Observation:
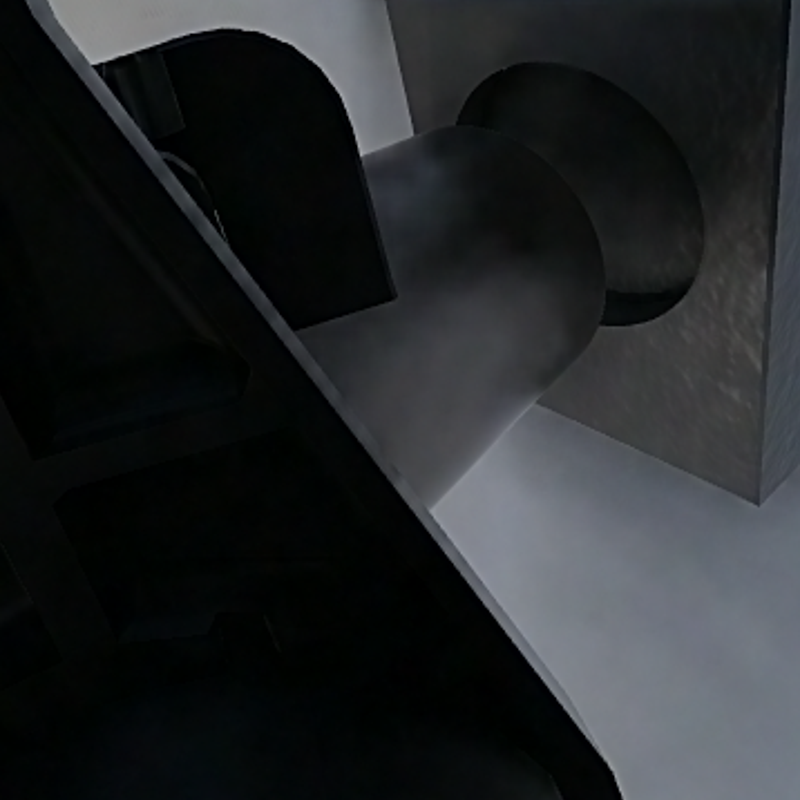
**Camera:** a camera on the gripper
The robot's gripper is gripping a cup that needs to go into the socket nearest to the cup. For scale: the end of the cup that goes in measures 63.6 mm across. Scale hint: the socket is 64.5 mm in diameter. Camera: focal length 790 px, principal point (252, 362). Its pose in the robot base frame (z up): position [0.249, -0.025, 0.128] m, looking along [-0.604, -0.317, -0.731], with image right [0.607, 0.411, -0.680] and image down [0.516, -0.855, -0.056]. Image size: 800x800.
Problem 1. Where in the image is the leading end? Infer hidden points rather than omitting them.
(481, 256)
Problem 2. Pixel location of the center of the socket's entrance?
(561, 203)
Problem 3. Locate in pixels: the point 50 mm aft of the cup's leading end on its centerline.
(329, 355)
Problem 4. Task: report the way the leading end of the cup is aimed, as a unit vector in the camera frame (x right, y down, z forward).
[0.75, -0.46, 0.47]
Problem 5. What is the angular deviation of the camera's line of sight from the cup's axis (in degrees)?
44°
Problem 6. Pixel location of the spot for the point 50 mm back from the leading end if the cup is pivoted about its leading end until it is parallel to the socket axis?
(319, 376)
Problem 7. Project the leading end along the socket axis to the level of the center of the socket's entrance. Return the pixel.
(528, 221)
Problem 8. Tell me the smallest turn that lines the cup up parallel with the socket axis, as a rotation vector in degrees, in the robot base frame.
[10, -3, -3]
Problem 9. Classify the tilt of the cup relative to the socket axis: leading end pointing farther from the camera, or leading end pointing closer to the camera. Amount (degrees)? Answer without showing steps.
Farther, 10°
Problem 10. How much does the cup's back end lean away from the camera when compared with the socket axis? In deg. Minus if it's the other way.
-10
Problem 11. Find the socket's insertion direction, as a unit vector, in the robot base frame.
[0.00, 0.69, -0.72]
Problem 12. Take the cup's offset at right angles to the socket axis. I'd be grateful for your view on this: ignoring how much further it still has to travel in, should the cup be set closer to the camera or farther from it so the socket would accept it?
closer
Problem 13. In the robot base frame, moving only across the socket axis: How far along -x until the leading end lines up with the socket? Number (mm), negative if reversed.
-8
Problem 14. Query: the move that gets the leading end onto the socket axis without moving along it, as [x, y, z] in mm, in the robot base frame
[8.0, 6.7, 6.4]
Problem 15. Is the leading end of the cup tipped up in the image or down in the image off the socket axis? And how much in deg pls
Down, 2°
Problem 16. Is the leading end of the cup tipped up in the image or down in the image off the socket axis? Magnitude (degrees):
Down, 2°
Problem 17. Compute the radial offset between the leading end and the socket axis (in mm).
12 mm
